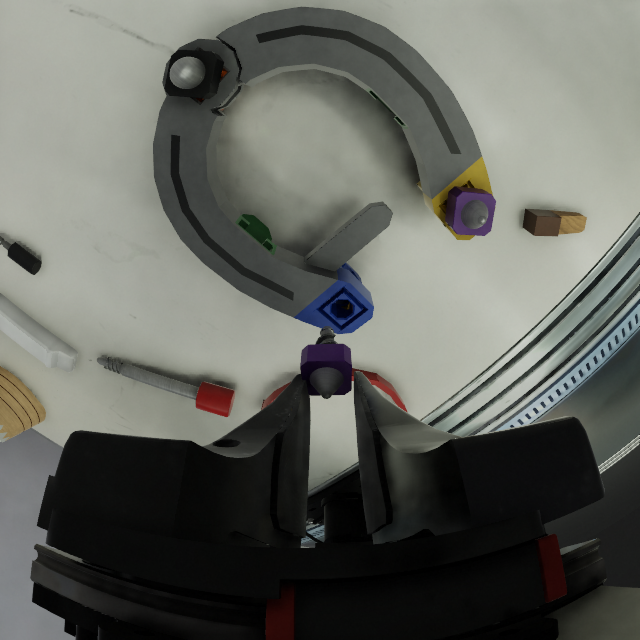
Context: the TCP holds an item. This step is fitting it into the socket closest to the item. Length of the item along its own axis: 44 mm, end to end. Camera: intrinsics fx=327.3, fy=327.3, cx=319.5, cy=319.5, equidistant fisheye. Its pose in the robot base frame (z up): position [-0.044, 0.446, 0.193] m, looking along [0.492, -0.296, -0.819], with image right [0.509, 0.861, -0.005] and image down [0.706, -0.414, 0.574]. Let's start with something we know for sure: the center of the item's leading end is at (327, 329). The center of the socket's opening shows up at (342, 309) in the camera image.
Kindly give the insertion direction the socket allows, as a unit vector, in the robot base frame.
[0.00, 0.00, -1.00]
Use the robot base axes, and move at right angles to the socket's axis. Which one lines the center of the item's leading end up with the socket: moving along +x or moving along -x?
+x
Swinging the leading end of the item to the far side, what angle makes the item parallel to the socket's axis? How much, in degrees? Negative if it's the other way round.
+1
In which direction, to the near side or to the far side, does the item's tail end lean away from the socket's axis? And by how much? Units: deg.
far side, 1 degree
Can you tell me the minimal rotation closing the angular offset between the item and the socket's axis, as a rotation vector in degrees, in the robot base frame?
[-1, 0, 0]
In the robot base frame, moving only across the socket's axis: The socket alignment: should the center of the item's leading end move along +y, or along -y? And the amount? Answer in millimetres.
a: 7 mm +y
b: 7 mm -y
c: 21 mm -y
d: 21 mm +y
a
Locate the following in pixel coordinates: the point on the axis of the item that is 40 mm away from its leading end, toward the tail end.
(326, 389)
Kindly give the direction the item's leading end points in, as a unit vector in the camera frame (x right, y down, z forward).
[0.02, -0.59, 0.81]
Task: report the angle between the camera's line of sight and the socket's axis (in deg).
33 degrees
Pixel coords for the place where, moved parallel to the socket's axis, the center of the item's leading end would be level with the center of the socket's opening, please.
(326, 309)
